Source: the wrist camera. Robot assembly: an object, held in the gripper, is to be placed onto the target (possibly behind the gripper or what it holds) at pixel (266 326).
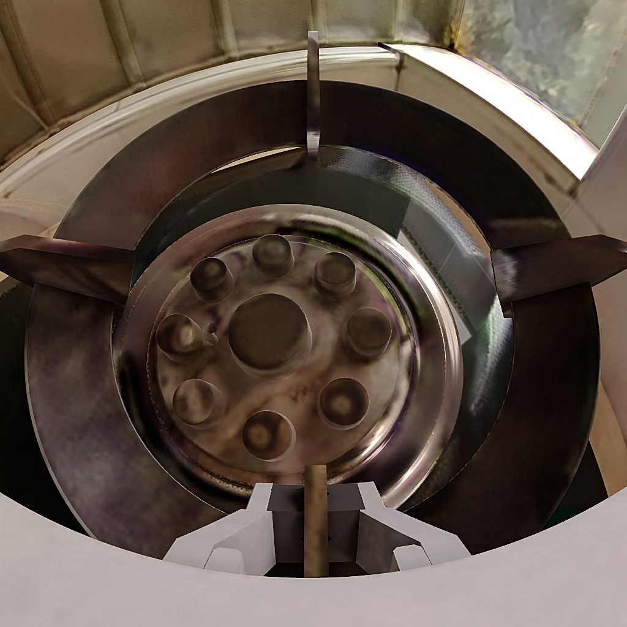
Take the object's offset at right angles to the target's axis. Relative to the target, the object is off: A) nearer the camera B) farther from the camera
A
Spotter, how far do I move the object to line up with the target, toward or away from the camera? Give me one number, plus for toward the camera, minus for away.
-5 mm
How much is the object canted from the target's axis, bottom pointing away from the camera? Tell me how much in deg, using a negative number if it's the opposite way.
6
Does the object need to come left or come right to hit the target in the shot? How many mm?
Left, 23 mm
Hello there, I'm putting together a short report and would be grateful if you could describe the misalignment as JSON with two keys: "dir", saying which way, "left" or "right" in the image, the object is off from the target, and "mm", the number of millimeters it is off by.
{"dir": "right", "mm": 23}
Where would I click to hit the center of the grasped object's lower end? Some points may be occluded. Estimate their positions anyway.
(313, 314)
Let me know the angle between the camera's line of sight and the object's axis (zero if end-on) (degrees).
20
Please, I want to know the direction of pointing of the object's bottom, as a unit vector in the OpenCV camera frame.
[-0.01, 0.34, 0.94]
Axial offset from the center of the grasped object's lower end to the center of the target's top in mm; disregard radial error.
15 mm
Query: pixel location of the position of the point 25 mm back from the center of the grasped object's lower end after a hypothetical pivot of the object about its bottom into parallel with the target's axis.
(313, 285)
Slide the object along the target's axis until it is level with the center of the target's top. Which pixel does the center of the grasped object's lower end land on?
(313, 327)
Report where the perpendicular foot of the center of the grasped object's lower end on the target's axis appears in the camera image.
(261, 313)
